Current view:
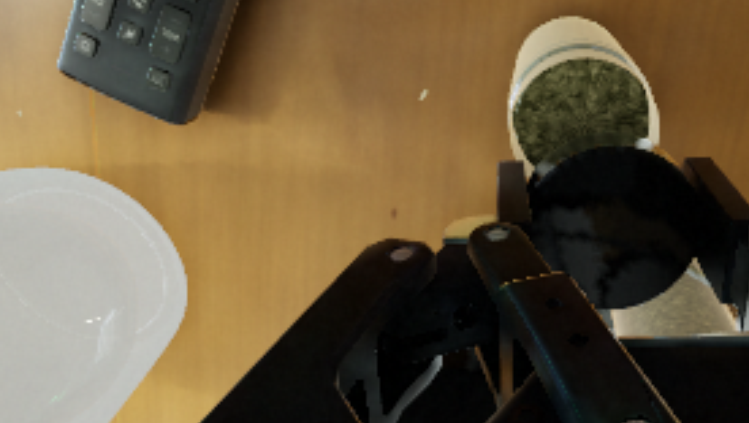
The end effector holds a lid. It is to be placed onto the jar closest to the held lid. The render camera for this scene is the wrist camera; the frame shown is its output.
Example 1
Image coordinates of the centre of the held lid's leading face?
(604, 211)
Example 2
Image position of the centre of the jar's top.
(582, 124)
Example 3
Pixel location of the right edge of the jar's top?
(649, 107)
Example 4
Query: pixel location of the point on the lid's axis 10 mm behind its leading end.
(610, 228)
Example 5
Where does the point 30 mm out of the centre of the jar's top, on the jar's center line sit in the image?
(591, 159)
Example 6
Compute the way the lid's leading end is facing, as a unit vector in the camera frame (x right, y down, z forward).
[-0.02, -0.30, 0.95]
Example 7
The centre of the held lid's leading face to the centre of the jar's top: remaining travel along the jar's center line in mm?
Hard to tell at this size: probably 0 to 16 mm. A closer look would help.
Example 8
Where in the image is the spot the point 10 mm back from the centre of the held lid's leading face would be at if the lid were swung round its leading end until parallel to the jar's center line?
(608, 227)
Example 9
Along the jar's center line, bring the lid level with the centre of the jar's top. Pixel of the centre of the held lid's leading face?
(600, 194)
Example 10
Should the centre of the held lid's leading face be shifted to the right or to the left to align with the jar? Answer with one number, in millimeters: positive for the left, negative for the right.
0.2
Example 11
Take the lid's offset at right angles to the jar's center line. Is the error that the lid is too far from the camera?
Yes
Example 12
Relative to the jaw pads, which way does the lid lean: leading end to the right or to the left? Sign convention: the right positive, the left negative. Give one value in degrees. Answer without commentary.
0.9
